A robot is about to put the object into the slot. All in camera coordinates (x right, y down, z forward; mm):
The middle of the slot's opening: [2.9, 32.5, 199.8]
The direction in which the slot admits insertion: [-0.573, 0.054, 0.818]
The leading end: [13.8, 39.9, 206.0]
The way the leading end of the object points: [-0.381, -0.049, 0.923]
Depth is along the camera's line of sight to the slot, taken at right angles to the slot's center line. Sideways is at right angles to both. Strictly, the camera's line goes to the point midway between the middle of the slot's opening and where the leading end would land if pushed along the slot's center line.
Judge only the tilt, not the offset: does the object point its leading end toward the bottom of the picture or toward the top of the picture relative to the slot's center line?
up

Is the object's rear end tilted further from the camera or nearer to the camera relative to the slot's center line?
nearer

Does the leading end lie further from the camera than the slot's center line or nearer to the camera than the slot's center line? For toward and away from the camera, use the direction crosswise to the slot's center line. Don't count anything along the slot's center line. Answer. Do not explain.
further

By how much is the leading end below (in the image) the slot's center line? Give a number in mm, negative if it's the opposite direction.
5
